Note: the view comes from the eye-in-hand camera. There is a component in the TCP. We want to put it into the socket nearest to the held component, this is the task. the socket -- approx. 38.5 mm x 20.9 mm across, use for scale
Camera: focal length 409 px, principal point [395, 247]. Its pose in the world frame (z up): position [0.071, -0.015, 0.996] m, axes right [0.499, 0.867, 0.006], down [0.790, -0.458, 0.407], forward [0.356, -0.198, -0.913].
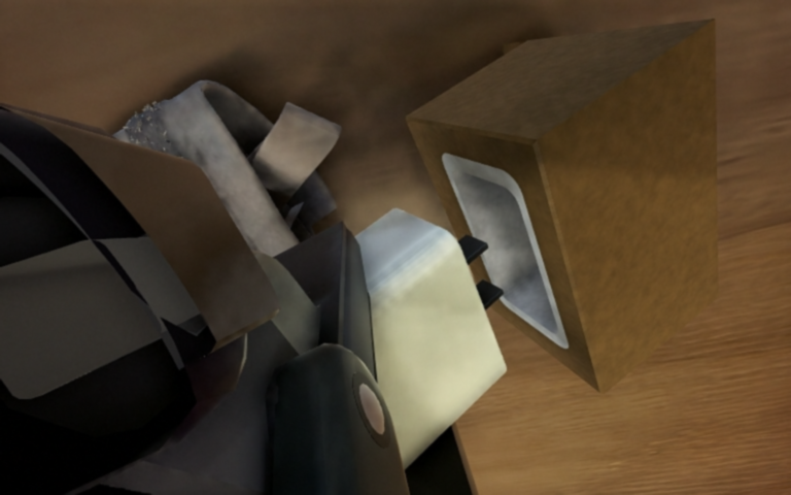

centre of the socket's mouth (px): [505, 254]
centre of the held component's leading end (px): [485, 264]
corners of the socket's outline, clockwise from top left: [448, 166], [513, 189], [561, 339], [500, 295]
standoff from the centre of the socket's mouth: 5.5 mm
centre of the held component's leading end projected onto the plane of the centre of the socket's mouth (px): [506, 249]
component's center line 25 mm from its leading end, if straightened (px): [385, 337]

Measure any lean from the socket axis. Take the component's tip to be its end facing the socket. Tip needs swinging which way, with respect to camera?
Toward the camera.

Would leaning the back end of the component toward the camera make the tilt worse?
Yes

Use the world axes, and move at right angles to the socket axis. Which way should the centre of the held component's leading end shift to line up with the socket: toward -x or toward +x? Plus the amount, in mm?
+x, 1.8 mm

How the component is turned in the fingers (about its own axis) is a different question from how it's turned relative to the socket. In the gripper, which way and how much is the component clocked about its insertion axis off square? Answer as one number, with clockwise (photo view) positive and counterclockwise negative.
8.2°

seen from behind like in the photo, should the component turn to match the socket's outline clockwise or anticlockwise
anticlockwise

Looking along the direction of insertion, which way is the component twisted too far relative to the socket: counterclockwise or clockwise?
clockwise

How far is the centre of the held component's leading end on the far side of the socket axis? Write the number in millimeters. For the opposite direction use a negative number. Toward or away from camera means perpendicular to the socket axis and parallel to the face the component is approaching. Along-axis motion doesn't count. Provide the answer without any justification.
-2.3

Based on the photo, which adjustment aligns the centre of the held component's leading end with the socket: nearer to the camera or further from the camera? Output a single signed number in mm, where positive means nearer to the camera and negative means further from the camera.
-2.3

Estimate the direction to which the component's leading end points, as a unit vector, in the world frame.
[0.02, 0.87, -0.49]

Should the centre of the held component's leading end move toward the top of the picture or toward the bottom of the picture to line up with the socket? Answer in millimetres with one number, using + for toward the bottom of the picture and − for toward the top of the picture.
0.7

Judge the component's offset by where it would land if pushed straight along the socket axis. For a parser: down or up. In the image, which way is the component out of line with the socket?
up

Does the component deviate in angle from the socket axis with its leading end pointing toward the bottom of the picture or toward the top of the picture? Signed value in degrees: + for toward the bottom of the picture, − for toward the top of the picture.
-4.0

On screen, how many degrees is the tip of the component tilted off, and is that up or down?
4.0°, up

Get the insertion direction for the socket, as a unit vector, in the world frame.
[0.02, 0.93, -0.37]
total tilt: 7.4°
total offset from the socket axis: 2.4 mm
